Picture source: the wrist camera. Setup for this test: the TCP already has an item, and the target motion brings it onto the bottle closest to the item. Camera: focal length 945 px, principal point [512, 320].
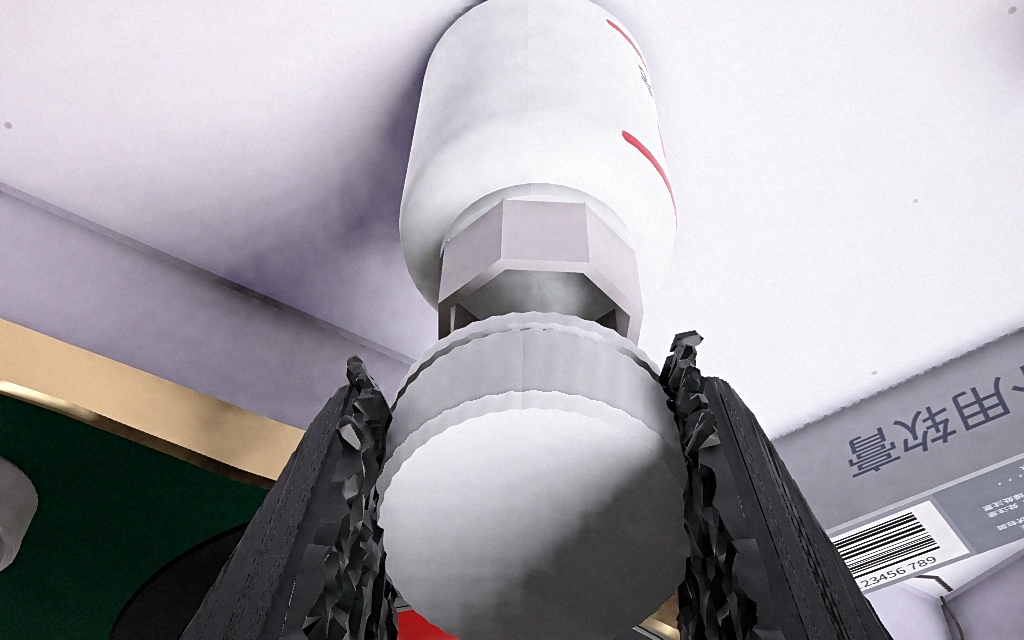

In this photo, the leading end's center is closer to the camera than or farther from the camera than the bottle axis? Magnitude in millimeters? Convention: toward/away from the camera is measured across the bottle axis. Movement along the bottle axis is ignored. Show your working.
Leading end at [534, 440], bottle at [538, 340]
Gap along the axis ≈ 15.5 mm
Pushed straight on, it lands at [534, 337]
Its miss has a component of 2.5 px closer to the camera
Scale that way ≈ 6.51 px/mm
Offset = 2.5 / 6.51 = 0.4 mm
Answer: Closer, 0.4 mm
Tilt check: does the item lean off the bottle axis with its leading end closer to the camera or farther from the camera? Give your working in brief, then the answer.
If it were straight, the item would be seen about 48° from end-on
It's seen about 35° from end-on
Its tail end leans 48 - 35 = 13° closer to the camera, so its leading end points farther from the camera
Answer: Farther
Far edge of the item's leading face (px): [535, 554]
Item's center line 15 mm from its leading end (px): [534, 538]
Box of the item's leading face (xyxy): [387, 308, 683, 554]
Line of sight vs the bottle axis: 42°
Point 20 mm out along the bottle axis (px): [539, 477]
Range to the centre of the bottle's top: 10.8 cm
